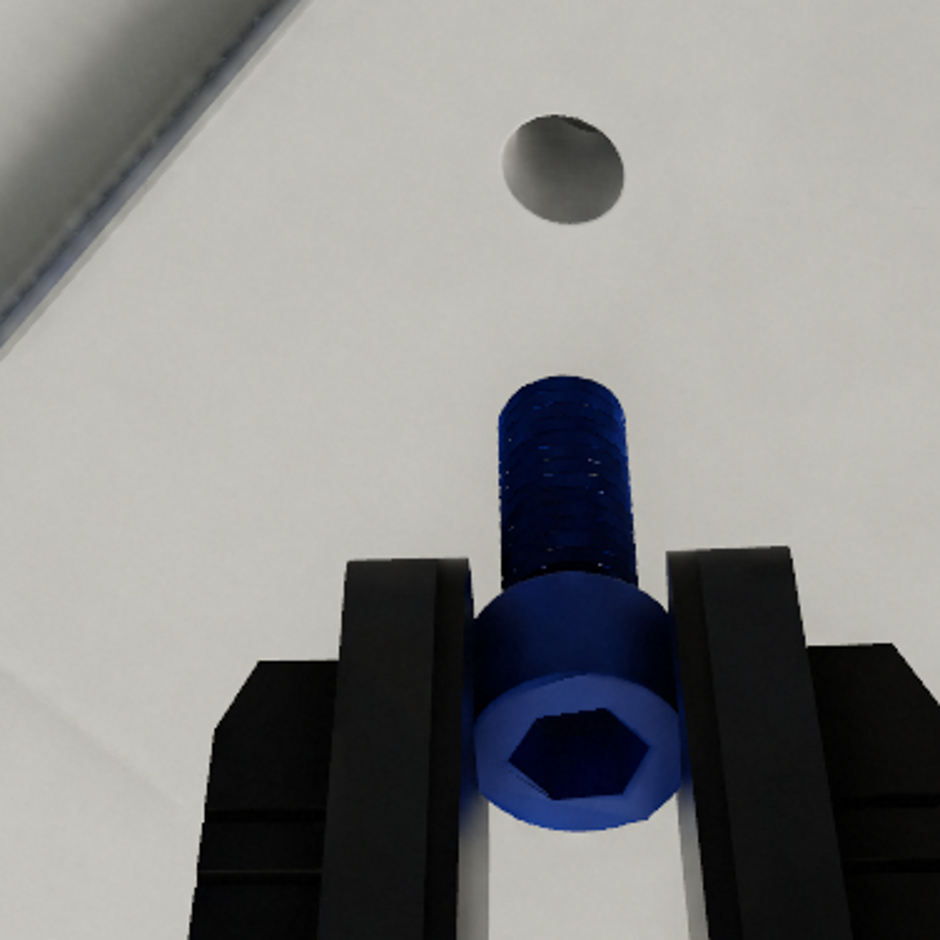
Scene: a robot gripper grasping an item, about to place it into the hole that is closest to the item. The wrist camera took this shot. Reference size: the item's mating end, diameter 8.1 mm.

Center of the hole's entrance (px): (562, 170)
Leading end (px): (561, 420)
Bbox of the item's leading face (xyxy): [498, 370, 624, 468]
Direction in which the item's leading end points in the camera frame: [0.05, -0.51, 0.86]
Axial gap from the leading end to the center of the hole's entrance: 31 mm
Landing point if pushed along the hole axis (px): (642, 180)
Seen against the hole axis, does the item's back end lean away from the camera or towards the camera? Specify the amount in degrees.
Away, 1.3°
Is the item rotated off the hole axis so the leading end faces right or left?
Left
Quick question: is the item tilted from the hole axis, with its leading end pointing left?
Yes
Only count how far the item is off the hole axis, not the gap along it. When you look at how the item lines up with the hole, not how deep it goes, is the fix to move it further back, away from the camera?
Yes
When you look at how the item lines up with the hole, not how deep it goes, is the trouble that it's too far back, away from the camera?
No
